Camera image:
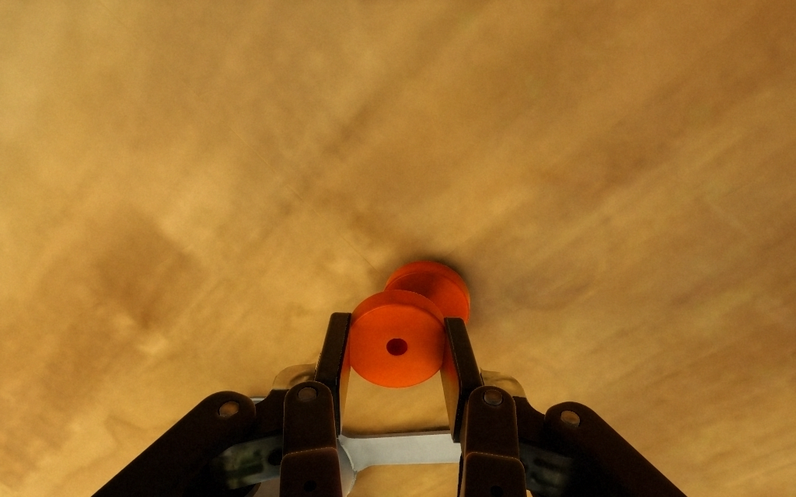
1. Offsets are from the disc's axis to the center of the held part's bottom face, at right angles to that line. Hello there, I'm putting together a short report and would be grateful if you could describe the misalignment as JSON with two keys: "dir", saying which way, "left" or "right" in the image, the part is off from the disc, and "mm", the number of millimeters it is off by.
{"dir": "left", "mm": 8.3}

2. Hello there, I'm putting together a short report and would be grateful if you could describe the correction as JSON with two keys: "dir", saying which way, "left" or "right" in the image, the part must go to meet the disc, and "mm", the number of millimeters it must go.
{"dir": "right", "mm": 8.3}

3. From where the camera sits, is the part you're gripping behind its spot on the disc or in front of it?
In front

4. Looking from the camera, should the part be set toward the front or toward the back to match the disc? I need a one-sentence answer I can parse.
It should be set toward the back.

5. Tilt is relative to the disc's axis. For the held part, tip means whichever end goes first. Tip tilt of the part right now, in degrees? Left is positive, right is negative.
+10°

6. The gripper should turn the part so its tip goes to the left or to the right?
So the tip goes to the right.

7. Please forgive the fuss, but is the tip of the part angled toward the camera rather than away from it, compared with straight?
No

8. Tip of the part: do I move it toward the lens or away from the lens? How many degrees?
Toward the lens, 2°

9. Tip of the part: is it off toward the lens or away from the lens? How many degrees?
Away from the lens, 2°
